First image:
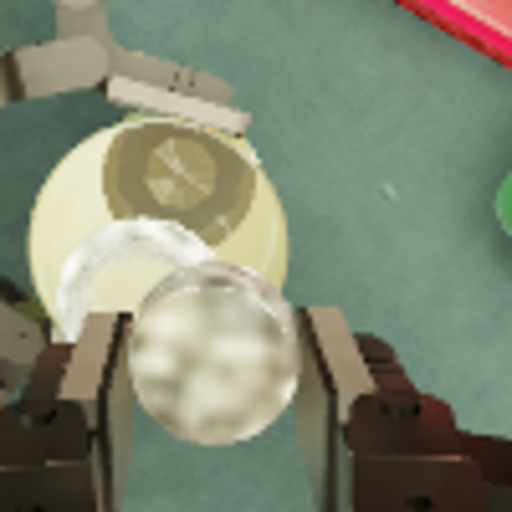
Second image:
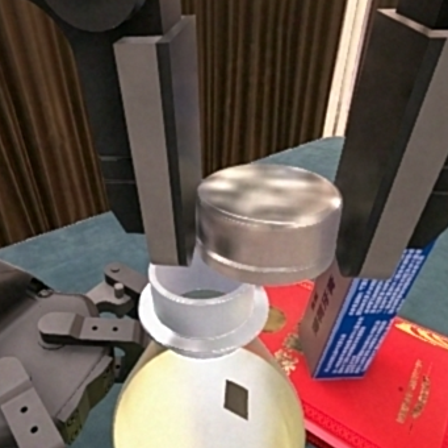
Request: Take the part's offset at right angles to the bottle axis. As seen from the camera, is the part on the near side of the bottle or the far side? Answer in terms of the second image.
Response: near

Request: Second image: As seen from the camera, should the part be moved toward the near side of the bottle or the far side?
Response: far

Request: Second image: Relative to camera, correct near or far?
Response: Far

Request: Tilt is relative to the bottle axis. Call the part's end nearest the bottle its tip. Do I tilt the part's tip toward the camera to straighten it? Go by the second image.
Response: No.

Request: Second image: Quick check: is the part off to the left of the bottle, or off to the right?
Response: It's off to the right.

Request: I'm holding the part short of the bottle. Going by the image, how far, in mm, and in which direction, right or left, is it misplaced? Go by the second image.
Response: 13.1 mm, right

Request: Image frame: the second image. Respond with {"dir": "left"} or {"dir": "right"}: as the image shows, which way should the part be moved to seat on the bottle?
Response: {"dir": "left"}
